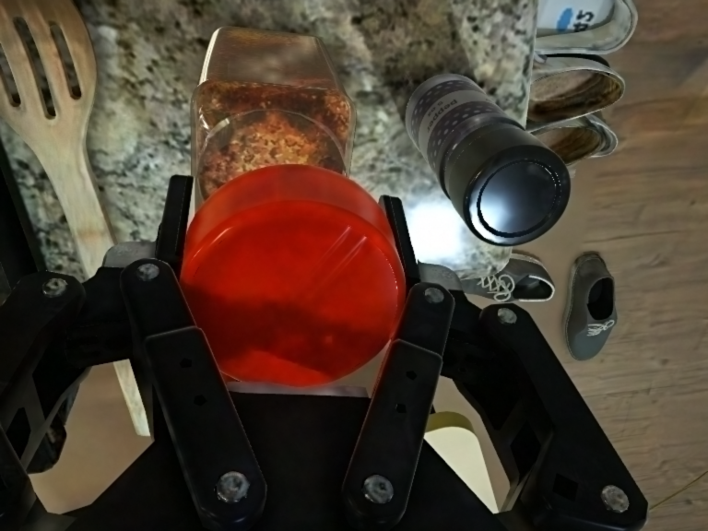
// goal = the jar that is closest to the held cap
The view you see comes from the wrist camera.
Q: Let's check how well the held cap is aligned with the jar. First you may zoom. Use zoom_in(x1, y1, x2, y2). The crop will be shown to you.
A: zoom_in(120, 120, 440, 440)
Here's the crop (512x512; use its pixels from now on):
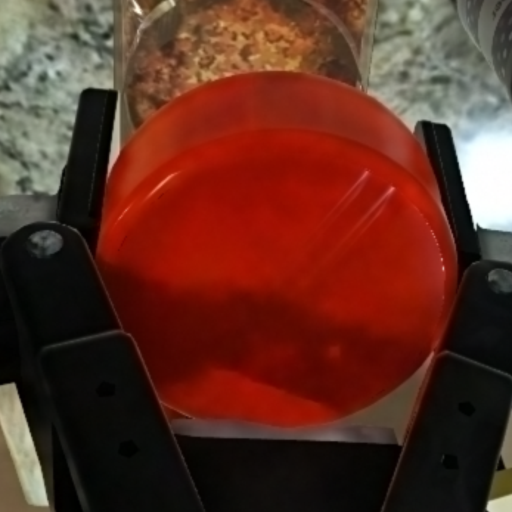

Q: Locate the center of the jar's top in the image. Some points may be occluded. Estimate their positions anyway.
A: (246, 145)

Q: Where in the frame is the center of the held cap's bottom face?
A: (274, 225)

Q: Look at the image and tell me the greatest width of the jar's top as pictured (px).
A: 259

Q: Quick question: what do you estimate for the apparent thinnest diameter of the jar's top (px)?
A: 233

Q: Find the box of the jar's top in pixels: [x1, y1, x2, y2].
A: [114, 21, 373, 254]

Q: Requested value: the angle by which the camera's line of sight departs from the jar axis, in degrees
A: 26

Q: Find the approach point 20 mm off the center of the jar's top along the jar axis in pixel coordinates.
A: (248, 194)

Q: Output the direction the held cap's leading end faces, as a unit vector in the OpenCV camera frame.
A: [-0.13, -0.53, 0.84]

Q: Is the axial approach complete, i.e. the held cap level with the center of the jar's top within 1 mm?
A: no

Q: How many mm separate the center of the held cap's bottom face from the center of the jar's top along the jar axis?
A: 31.7 mm

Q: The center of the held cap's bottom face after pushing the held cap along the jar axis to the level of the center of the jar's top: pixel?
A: (267, 144)

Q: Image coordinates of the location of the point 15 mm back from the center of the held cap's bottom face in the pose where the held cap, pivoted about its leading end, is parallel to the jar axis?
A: (277, 273)

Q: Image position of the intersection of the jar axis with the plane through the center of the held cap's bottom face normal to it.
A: (249, 226)

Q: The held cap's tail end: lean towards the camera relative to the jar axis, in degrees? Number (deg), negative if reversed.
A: -1

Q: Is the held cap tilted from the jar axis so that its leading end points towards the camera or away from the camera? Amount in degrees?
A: 1 deg towards
